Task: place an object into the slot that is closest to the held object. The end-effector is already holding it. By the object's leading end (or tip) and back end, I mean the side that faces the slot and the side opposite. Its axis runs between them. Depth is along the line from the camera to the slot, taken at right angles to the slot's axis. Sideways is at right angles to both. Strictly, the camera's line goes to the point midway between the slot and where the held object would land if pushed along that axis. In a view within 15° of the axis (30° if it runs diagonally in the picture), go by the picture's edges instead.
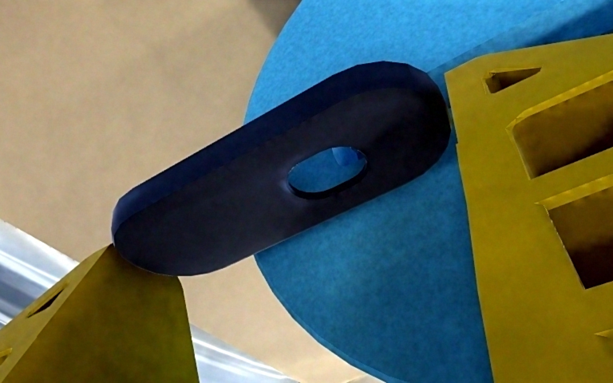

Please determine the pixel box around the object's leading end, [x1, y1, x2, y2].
[201, 150, 439, 277]
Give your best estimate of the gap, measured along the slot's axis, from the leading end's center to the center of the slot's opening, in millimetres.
9.7 mm
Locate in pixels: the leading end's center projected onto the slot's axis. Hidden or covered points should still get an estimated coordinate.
[462, 34]
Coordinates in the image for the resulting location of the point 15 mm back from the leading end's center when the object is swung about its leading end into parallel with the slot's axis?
[246, 179]
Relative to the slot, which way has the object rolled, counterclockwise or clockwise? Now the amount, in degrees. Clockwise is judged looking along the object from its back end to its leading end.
Counterclockwise, 2°
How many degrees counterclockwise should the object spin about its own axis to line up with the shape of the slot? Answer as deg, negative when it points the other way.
-2
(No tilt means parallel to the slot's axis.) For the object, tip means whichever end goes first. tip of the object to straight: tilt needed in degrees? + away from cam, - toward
+4°
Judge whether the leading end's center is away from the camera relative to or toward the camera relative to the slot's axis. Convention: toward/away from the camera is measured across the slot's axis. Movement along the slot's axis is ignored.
Toward
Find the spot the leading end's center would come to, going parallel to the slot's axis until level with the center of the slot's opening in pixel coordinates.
[340, 240]
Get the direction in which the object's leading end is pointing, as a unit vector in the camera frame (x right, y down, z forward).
[0.51, 0.47, 0.72]
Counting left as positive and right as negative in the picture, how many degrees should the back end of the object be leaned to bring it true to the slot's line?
4°
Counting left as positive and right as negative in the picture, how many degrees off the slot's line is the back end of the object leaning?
-4°
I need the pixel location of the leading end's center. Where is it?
[309, 220]
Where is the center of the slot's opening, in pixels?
[481, 71]
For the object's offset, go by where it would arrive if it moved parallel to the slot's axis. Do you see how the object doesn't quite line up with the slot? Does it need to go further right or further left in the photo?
It needs to go further right.
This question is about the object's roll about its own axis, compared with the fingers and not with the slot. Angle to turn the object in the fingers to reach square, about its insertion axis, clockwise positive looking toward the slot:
+2°
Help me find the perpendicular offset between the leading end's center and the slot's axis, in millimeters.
35.0 mm
